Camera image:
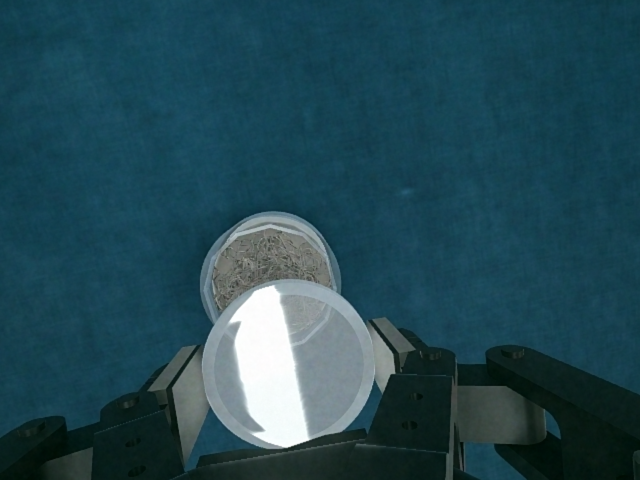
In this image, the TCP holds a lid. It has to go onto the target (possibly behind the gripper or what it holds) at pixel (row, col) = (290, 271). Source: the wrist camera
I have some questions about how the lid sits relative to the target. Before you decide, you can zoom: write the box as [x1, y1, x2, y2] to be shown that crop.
[100, 130, 450, 480]
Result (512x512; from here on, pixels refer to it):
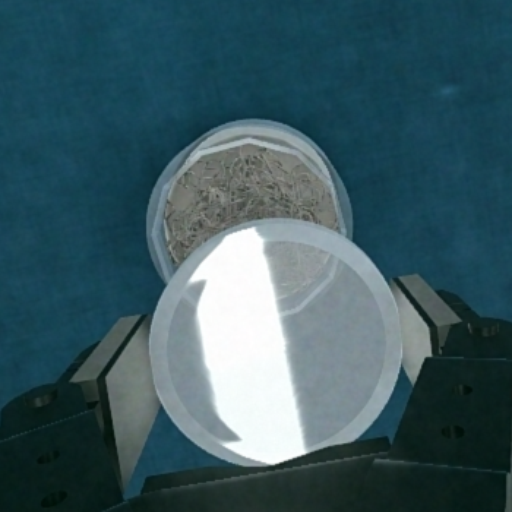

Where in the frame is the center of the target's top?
(250,234)

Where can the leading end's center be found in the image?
(278,337)

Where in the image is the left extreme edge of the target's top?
(151,228)

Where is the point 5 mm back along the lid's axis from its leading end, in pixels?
(278,345)

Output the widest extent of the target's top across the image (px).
194

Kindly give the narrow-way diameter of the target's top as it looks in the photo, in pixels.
183

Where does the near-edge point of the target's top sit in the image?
(256,138)

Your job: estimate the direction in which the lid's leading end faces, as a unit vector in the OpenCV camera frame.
[-0.09, -0.08, 0.99]

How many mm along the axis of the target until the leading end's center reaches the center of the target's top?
20.5 mm

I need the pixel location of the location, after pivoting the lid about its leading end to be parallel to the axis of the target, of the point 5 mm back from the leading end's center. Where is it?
(277,347)

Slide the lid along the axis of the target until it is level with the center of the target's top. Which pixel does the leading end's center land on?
(278,303)

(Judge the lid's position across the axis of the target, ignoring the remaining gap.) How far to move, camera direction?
19.8 mm toward the camera.

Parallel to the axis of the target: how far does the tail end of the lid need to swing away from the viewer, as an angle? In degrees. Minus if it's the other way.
5.1

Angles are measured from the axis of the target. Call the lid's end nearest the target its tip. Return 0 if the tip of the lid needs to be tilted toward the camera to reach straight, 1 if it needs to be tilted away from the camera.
0
